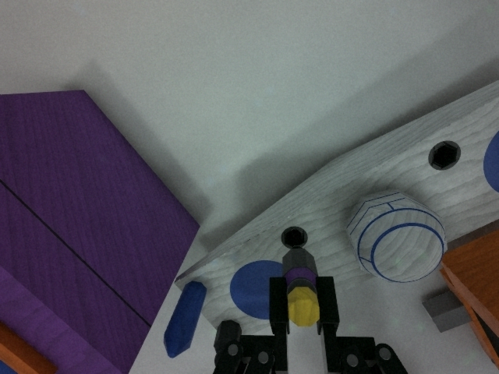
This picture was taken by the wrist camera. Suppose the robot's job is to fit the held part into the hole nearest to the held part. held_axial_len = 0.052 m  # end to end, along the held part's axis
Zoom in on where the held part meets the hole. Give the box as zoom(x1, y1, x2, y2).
zoom(240, 210, 340, 310)
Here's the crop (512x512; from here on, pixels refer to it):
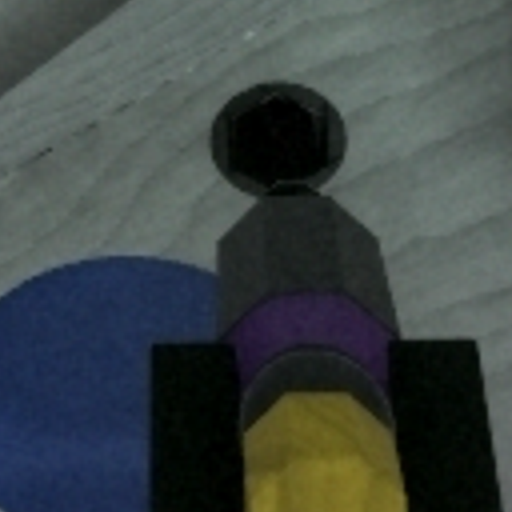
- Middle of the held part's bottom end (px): [291, 208]
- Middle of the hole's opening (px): [278, 141]
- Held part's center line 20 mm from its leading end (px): [302, 301]
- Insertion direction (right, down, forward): [0.07, -0.35, 0.93]
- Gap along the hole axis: 8.9 mm
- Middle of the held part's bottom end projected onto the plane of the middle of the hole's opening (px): [284, 159]
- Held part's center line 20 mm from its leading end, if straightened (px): [310, 338]
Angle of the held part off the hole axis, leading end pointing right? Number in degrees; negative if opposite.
1
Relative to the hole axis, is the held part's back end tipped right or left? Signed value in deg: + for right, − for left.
-1
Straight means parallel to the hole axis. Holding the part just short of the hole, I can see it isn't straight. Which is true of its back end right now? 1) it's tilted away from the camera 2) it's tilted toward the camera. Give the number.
2
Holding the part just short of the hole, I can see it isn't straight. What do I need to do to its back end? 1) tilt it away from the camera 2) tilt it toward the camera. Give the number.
1
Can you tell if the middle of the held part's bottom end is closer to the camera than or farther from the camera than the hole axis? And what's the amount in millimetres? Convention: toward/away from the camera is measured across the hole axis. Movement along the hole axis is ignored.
2.2 mm farther
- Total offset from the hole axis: 2.3 mm
